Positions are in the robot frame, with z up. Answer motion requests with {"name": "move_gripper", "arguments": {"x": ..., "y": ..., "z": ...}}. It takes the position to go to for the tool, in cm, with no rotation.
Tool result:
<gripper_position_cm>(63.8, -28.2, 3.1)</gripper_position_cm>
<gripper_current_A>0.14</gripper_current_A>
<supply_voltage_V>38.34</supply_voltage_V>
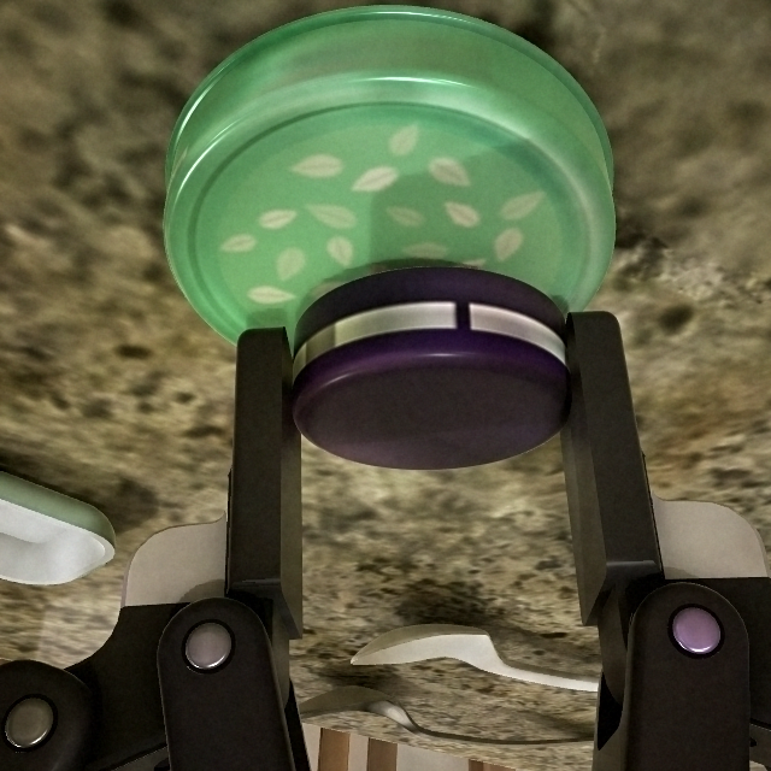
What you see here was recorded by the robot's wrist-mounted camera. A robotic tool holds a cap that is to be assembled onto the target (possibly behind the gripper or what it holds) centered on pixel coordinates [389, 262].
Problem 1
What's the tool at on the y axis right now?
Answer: -28.2 cm

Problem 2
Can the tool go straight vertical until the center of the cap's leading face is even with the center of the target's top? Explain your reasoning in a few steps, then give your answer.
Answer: Now at (63.8, -28.2, 3.1)
Move by (0.0, 0.0, -1.3)
x: 63.8 + 0.0 = 63.8
y: -28.2 + 0.0 = -28.2
z: 3.1 - 1.3 = 1.8
Answer: {"name": "move_gripper", "arguments": {"x": 63.8, "y": -28.2, "z": 1.8}}
